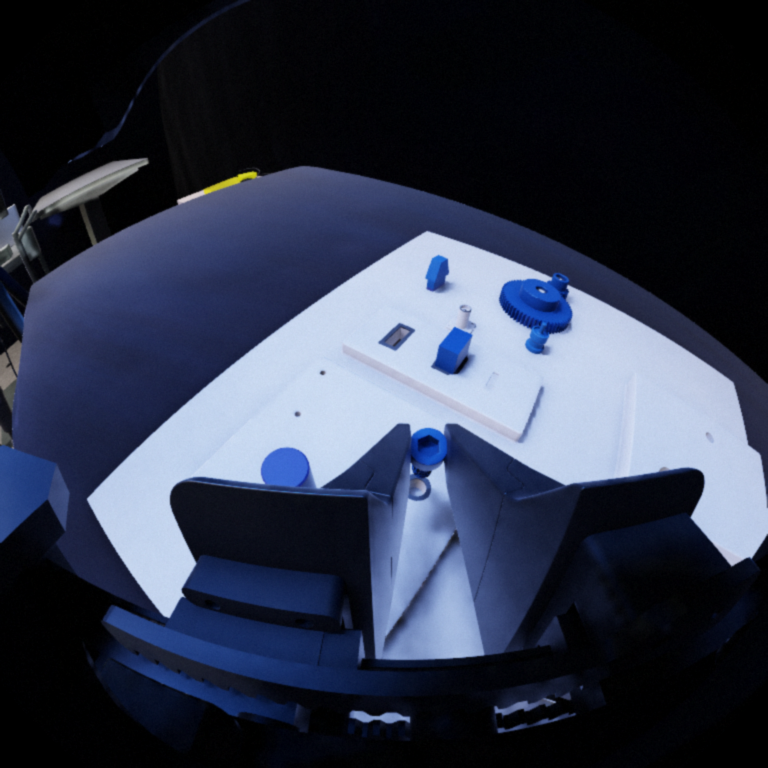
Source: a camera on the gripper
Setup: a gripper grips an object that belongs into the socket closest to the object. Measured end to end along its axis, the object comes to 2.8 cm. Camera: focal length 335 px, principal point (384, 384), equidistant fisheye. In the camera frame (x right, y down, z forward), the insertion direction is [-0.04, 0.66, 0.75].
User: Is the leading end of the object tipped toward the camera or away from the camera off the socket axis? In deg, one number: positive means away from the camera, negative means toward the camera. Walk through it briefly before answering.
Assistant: If it were straight, the object would be seen about 28° from end-on
It's seen about 15° from end-on
Its tail end leans 28 - 15 = 13° toward the camera, so its leading end points away from the camera
So: 13
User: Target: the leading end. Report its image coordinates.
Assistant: (422, 468)
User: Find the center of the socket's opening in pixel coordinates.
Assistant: (416, 487)
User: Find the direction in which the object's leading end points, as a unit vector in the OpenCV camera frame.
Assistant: [0.03, 0.48, 0.88]
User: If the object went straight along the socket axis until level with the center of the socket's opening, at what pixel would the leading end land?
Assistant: (416, 487)
